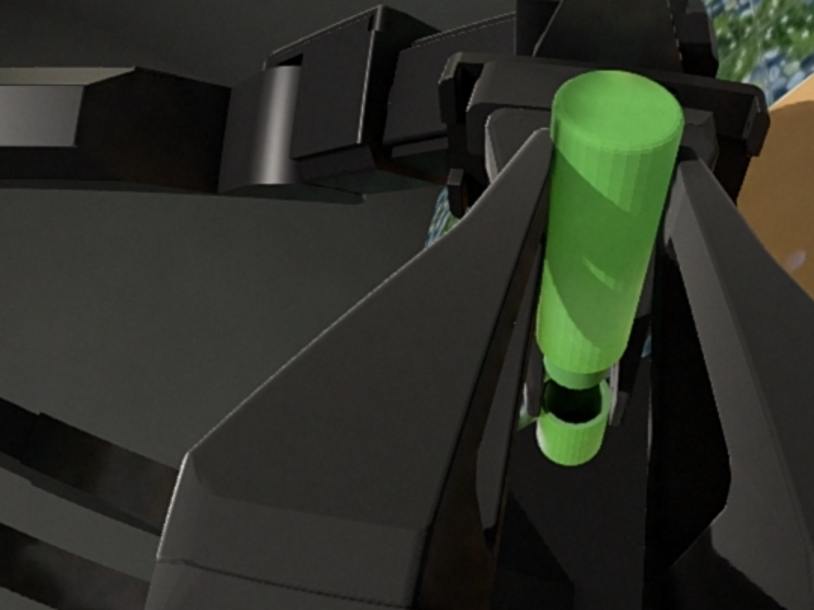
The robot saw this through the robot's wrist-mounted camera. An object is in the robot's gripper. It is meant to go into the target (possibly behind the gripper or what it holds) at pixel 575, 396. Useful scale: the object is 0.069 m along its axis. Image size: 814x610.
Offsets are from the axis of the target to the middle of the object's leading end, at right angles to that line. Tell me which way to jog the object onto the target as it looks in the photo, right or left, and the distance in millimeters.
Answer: Right, 1 millimeter
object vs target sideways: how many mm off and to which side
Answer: 1 mm, left
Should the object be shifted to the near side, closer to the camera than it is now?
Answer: No
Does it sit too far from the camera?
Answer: No.
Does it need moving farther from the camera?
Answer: Yes.
